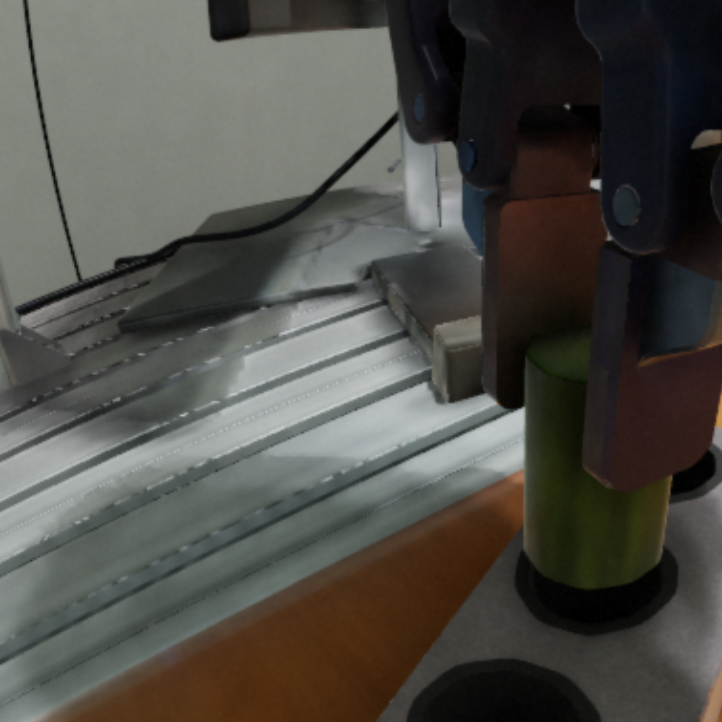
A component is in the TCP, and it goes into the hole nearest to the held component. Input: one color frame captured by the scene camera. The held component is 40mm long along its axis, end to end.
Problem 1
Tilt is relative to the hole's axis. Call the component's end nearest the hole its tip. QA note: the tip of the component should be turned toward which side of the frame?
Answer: Right

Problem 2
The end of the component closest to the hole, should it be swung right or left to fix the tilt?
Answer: It should be swung right.

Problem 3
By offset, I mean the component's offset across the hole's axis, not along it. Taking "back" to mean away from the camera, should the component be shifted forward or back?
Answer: back

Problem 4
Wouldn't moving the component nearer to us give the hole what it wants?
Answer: No

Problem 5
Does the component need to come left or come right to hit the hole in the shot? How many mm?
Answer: Right, 0.6 mm

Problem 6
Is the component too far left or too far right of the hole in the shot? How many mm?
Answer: Left, 0.6 mm

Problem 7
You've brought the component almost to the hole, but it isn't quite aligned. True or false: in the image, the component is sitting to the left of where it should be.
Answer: True

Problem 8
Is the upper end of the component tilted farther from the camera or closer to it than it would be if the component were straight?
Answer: farther

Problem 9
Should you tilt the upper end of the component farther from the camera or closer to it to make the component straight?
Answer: closer

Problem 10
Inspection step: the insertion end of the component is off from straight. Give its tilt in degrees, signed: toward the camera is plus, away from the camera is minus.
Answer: 3.9°
